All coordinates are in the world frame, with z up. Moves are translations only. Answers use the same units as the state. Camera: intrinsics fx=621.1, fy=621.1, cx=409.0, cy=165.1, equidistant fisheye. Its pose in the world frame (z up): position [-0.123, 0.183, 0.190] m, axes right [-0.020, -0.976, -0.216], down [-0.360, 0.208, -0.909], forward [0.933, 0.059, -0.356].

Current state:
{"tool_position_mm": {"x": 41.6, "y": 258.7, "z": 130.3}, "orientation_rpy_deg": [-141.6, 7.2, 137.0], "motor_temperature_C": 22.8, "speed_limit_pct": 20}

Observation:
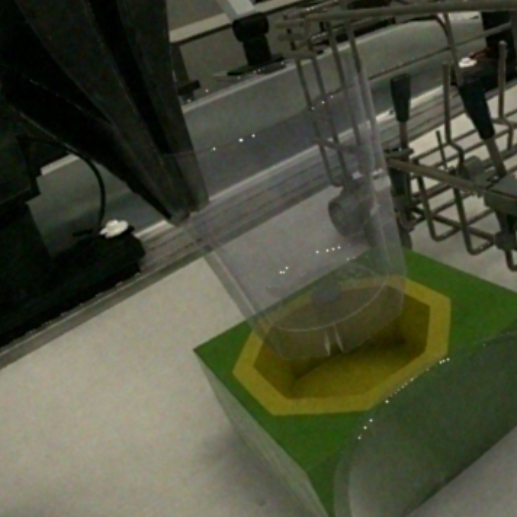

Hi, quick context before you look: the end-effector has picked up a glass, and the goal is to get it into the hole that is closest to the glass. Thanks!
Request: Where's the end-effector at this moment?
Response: {"x": 41.6, "y": 258.7, "z": 130.3}
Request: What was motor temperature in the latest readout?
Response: 22.8 C
